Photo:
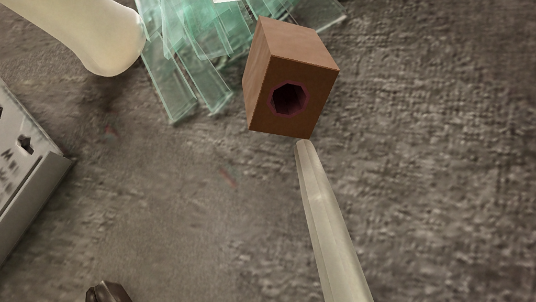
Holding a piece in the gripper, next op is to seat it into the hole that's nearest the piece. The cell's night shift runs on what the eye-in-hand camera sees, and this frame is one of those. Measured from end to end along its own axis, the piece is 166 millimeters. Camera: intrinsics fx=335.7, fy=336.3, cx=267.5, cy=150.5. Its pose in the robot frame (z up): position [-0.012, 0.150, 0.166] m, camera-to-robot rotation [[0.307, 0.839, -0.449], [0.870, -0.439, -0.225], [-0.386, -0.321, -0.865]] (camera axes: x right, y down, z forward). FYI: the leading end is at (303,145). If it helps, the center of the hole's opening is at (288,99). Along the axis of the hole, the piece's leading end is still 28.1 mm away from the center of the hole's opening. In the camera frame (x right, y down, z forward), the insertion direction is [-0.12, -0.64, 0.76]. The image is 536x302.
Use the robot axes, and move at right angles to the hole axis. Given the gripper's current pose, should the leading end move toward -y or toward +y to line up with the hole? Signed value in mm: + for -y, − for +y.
-0.6
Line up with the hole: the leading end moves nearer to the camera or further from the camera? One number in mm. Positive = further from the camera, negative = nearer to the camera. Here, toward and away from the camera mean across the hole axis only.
-2.7
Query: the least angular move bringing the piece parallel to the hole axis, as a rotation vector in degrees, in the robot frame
[0, 1, 1]
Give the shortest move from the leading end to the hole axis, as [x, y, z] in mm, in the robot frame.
[-1.1, 0.6, 2.4]
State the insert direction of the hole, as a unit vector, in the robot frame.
[-0.91, 0.00, -0.41]
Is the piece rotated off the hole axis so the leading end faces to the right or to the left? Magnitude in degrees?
1° right
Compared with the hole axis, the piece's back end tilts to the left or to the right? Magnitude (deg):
1° left
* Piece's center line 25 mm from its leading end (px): (317,194)
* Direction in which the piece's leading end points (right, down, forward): [-0.10, -0.63, 0.77]
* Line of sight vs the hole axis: 33°
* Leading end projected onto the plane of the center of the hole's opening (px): (289,104)
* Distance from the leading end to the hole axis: 2.7 mm
